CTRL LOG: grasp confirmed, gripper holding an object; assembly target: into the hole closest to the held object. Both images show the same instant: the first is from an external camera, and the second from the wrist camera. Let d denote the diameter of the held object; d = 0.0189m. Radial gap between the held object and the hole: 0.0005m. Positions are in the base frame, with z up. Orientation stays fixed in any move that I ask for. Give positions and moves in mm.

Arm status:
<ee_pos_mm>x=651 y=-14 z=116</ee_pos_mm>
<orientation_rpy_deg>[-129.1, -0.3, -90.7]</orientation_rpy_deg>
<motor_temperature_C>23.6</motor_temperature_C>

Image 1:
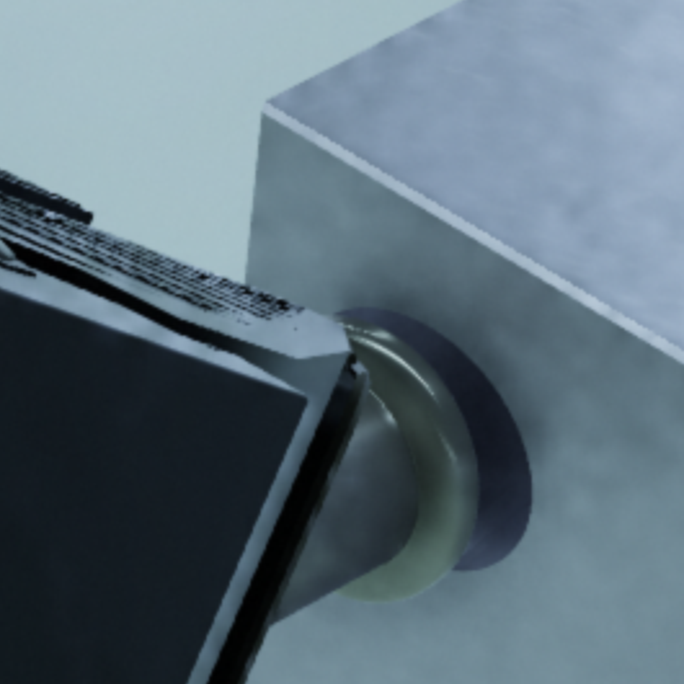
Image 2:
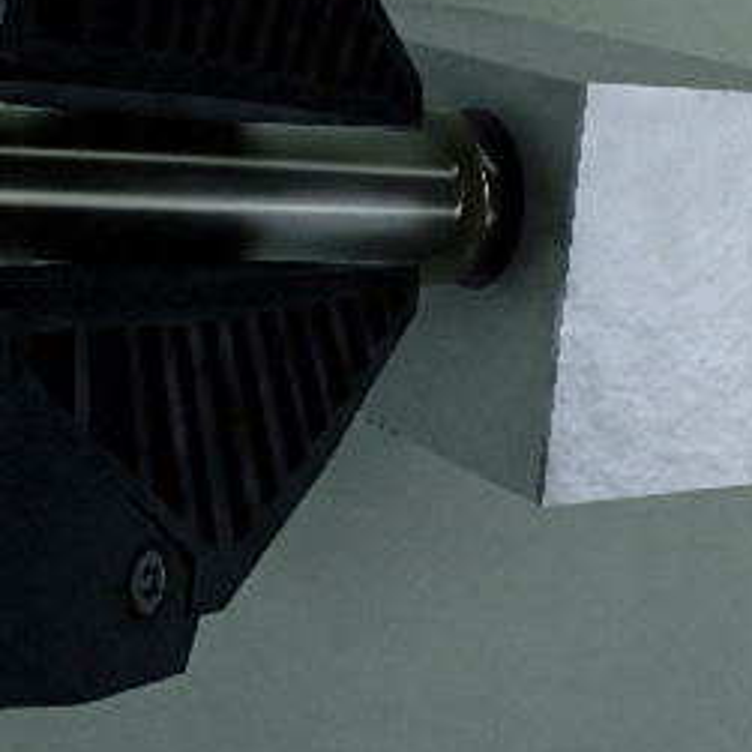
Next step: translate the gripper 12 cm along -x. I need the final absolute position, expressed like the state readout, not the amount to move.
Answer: x=531 y=-14 z=116
